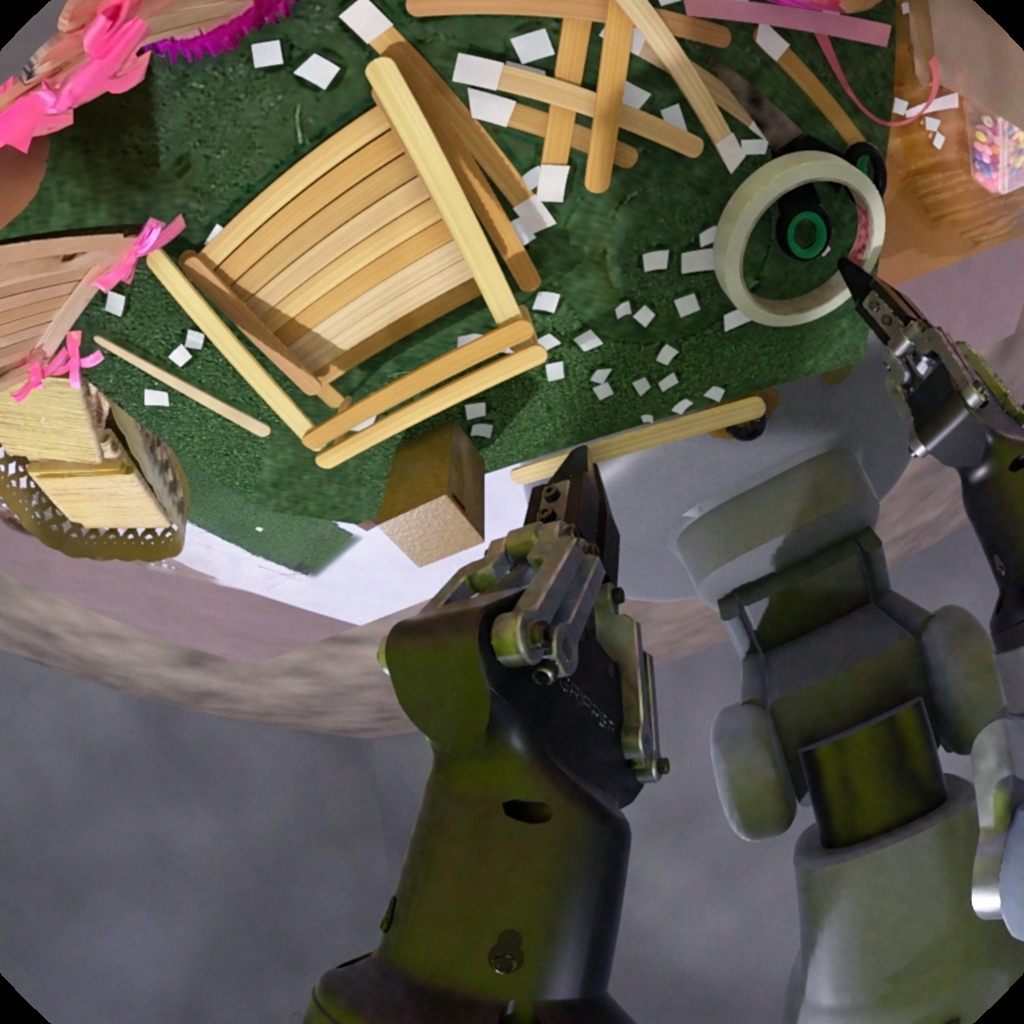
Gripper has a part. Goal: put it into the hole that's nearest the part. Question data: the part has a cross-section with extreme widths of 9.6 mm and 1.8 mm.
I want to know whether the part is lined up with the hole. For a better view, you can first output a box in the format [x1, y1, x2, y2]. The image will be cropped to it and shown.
[410, 390, 600, 580]
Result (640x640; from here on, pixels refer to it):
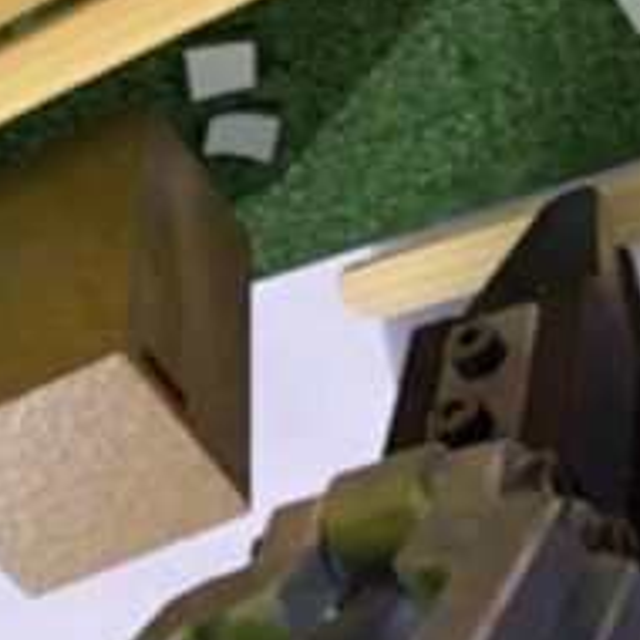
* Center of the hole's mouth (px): [164, 379]
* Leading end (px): [343, 297]
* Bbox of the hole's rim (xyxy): [141, 343, 186, 414]
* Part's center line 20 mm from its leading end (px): [481, 256]
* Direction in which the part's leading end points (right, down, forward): [-0.86, 0.23, 0.45]
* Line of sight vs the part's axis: 64 degrees

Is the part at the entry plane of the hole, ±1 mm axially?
No
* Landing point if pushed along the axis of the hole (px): [168, 374]

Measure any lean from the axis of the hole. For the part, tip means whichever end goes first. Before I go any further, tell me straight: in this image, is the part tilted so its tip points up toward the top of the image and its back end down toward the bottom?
Yes

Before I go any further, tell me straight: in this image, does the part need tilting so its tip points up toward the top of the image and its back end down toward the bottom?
No

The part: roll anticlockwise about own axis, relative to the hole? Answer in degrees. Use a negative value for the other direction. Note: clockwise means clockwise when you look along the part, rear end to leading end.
3

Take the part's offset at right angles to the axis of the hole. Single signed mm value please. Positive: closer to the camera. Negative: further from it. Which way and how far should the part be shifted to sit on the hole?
2

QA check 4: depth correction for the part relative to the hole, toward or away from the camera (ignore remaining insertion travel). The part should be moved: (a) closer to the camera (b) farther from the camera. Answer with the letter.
a

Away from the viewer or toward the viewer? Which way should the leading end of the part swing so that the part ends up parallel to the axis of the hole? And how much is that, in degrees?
11 degrees toward

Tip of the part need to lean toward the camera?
Yes
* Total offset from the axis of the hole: 2 mm
